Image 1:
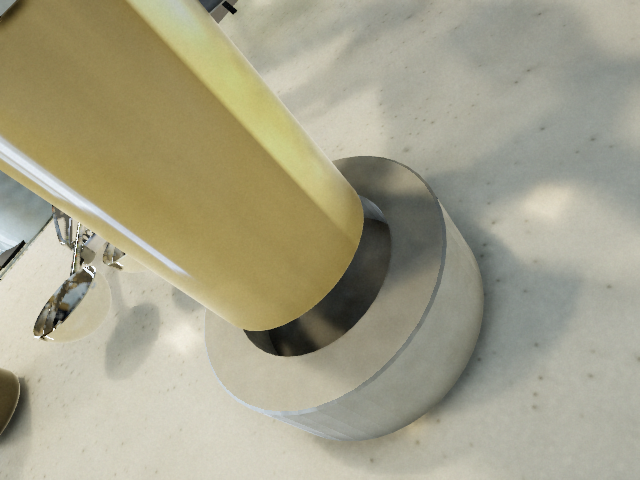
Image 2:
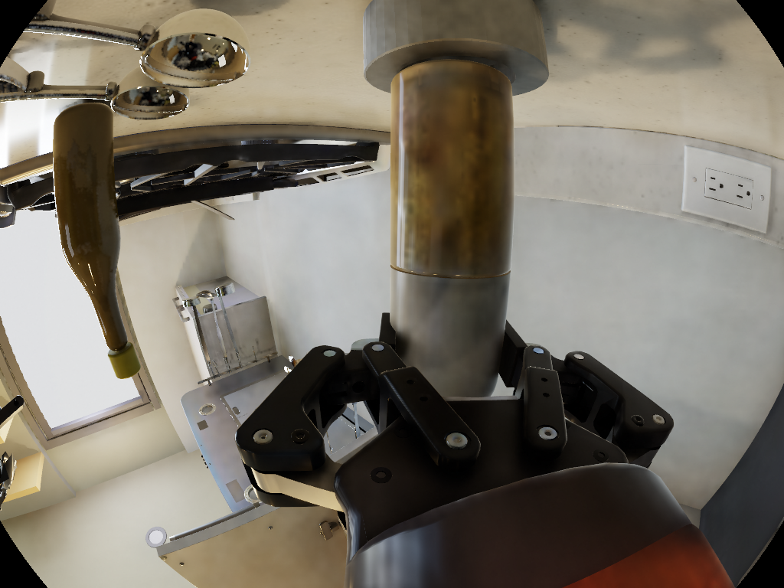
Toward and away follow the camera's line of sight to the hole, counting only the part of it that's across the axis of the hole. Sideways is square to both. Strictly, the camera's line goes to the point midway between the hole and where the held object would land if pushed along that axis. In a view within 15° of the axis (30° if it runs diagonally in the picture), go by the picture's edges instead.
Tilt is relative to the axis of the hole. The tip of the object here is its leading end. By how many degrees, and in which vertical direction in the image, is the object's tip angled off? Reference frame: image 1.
2° down

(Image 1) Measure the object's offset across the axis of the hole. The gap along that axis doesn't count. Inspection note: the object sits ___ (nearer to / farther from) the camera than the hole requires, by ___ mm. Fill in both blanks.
Farther from, 5.8 mm

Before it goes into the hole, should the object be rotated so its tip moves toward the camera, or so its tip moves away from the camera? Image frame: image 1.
It should be rotated so its tip moves away from the camera.

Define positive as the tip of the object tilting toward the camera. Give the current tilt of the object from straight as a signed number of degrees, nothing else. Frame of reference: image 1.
5
